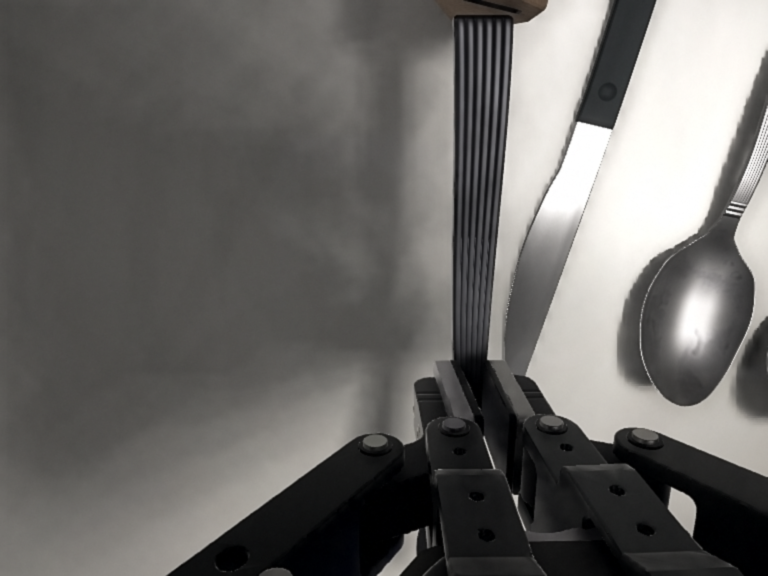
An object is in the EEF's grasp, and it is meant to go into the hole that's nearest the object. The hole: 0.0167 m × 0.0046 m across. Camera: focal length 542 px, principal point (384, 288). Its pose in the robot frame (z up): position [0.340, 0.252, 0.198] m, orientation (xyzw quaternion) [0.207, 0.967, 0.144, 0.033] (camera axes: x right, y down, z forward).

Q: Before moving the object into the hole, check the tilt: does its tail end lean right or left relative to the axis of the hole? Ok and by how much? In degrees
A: 12.9° right

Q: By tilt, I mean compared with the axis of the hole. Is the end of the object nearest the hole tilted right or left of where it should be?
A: left

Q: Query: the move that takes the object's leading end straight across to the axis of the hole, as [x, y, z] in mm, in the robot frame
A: [0.0, 0.0, -0.4]

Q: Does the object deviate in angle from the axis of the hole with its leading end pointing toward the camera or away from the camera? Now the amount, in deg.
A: 0.2° away

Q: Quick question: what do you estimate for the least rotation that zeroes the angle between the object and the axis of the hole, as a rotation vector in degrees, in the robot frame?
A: [-1, 1, -13]

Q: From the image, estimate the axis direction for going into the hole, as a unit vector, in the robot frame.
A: [-0.60, -0.80, 0.00]

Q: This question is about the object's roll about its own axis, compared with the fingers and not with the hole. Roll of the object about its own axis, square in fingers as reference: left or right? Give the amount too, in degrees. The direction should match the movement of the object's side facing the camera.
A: 0.5° right

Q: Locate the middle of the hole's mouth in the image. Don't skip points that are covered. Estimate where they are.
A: (485, 3)

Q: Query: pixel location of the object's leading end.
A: (483, 14)

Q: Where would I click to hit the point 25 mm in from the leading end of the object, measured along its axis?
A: (478, 118)

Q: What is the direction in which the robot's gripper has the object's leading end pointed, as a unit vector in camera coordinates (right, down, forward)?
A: [0.00, -0.96, -0.26]

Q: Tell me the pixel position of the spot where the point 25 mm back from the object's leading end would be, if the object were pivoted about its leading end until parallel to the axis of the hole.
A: (457, 116)

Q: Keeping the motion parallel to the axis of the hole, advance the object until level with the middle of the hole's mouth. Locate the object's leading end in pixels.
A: (486, 3)
